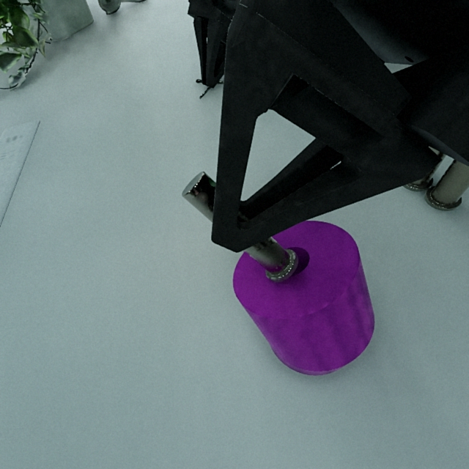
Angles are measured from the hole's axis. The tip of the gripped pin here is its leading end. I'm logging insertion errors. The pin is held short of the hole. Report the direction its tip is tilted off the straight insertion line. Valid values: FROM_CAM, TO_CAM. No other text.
TO_CAM

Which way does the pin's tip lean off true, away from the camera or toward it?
Toward

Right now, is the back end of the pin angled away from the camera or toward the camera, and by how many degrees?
Away from the camera, 4 degrees

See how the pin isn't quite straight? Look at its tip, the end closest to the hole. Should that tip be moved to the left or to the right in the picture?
Left

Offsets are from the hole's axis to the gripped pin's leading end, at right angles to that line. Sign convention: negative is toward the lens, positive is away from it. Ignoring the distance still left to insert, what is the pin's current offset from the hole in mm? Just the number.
-7.2

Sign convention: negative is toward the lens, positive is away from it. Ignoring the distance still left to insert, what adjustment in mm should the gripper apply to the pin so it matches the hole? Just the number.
7.2

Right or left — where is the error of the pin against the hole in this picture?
Left

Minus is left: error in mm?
-4.3 mm

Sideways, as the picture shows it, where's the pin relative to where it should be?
Too far left
